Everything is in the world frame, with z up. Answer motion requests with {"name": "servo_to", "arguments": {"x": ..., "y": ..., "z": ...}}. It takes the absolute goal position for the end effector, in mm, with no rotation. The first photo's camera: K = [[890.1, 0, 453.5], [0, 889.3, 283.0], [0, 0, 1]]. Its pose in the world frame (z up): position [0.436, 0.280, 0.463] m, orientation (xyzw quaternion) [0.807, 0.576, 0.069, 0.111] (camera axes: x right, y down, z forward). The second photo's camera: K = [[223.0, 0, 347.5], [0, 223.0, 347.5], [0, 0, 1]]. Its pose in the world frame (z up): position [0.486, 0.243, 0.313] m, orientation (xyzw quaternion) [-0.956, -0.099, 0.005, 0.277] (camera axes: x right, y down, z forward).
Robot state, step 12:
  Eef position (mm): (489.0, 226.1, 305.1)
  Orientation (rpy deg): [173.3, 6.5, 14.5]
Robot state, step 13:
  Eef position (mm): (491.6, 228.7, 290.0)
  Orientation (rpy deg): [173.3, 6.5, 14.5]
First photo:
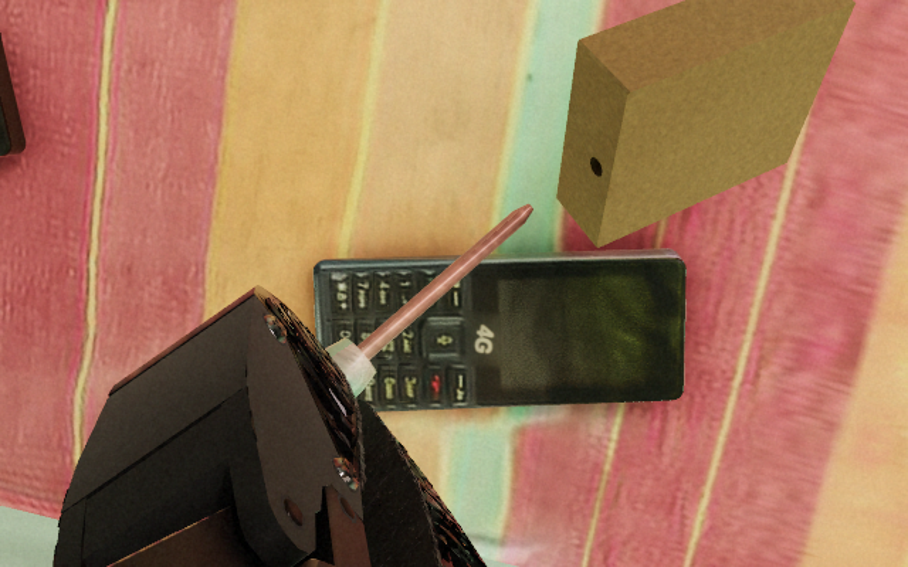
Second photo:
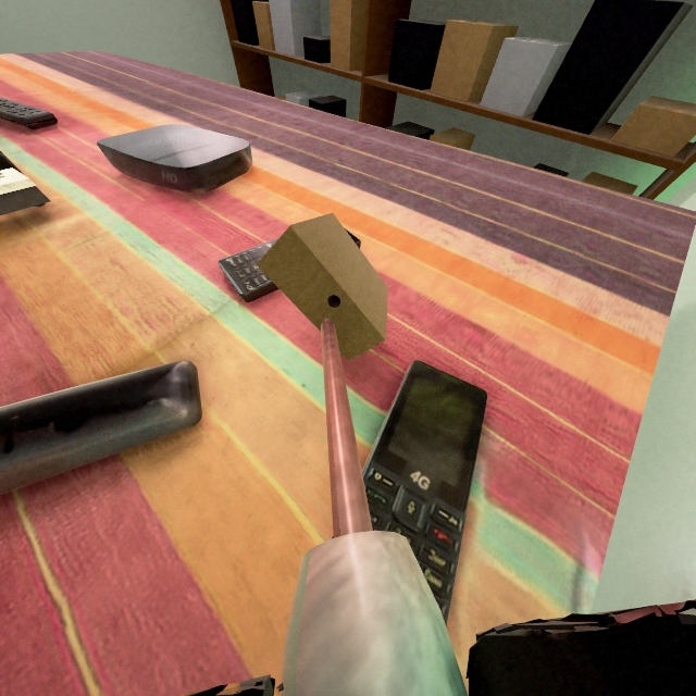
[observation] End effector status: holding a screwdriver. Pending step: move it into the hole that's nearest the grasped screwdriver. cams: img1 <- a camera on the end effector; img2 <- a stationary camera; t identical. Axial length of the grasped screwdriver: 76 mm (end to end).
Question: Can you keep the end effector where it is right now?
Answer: {"name": "servo_to", "arguments": {"x": 491.6, "y": 228.7, "z": 290.0}}
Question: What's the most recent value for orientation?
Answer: [173.3, 6.5, 14.5]
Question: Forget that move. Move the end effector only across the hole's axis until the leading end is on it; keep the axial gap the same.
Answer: {"name": "servo_to", "arguments": {"x": 489.5, "y": 227.6, "z": 287.4}}
